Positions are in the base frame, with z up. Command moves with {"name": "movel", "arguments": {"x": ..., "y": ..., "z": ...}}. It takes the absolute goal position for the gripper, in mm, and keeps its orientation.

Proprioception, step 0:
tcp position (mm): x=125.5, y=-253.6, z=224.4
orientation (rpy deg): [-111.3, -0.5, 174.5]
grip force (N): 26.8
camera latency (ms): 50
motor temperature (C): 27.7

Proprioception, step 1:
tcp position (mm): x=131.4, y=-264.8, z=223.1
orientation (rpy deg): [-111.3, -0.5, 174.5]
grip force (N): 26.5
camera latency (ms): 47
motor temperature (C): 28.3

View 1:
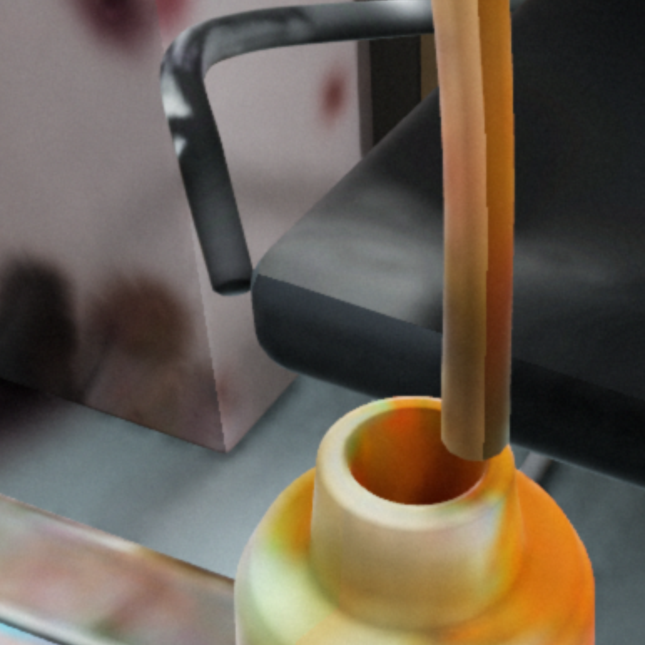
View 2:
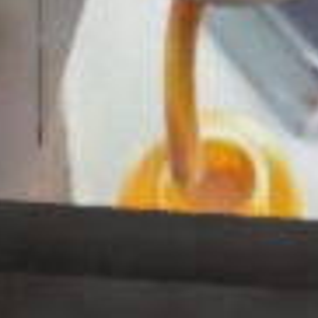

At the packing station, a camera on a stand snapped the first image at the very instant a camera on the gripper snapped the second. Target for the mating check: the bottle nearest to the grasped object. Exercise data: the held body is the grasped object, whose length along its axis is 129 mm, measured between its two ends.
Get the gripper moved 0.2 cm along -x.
{"name": "movel", "arguments": {"x": 129.4, "y": -264.8, "z": 223.1}}
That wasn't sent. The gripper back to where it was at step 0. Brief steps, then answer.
Now at x=131.4, y=-264.8, z=223.1
Move by x=-5.9, y=11.2, z=1.3
x: 131.4 - 5.9 = 125.5
y: -264.8 + 11.2 = -253.6
z: 223.1 + 1.3 = 224.4
Answer: {"name": "movel", "arguments": {"x": 125.5, "y": -253.6, "z": 224.4}}
